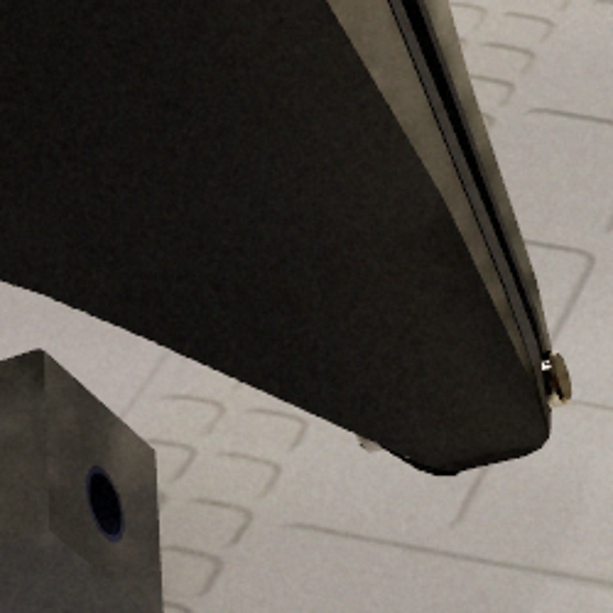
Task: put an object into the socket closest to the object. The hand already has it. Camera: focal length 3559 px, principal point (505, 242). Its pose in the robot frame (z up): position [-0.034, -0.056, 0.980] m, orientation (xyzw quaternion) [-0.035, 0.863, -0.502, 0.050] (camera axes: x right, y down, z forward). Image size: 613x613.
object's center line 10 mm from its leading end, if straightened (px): (461, 395)
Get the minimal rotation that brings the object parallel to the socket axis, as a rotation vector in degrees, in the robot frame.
[0, 4, 0]
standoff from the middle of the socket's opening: 26.2 mm
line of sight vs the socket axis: 66°
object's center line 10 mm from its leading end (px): (463, 401)
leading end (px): (360, 426)
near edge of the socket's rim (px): (92, 508)
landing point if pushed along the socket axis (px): (104, 505)
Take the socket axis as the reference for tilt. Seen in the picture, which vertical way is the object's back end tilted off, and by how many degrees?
Down, 3°
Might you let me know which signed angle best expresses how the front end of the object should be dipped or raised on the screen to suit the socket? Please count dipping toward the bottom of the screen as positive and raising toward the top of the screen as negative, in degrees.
+3°
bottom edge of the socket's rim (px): (115, 535)
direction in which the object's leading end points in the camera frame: [-0.94, 0.24, 0.26]
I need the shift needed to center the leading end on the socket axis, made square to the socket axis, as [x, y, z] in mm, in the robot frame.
[0.0, -0.3, 0.0]
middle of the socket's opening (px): (105, 504)
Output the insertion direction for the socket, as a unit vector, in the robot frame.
[0.94, 0.00, -0.35]
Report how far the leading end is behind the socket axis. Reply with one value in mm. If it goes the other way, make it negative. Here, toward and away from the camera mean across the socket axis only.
-0.3
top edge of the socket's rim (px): (95, 472)
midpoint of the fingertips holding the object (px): (415, 432)
